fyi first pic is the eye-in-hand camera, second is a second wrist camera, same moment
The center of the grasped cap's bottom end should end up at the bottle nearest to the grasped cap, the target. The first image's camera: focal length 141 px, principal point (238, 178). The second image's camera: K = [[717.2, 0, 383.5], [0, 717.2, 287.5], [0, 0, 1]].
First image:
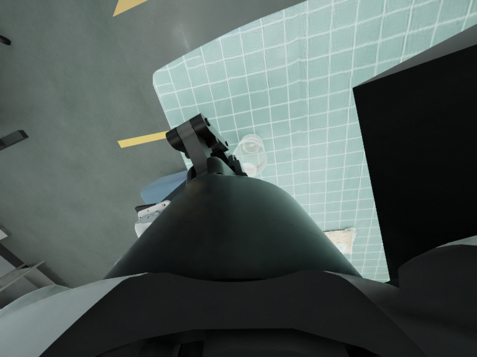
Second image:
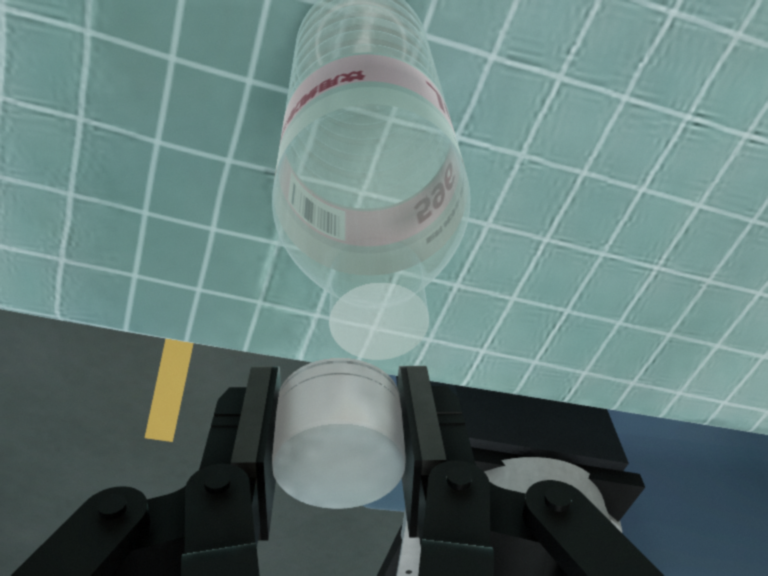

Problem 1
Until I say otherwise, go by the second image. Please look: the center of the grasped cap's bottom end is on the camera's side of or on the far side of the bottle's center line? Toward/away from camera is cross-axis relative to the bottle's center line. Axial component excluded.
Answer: far side

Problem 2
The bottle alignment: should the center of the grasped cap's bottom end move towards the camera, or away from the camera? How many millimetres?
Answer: towards, 12 mm
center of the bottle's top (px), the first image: (247, 171)
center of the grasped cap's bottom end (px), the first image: (235, 172)
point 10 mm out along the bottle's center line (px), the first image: (246, 173)
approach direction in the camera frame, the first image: [0.11, -0.39, 0.91]
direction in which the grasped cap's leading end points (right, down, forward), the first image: [0.12, -0.39, 0.91]
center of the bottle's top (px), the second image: (379, 322)
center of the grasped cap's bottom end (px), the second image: (339, 402)
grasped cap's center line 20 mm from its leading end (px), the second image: (339, 466)
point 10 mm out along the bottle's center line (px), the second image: (380, 348)
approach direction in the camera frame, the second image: [-0.05, -0.60, 0.80]
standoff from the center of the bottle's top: 17 mm
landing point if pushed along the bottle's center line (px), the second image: (339, 357)
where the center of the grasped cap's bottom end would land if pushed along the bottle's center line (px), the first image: (236, 168)
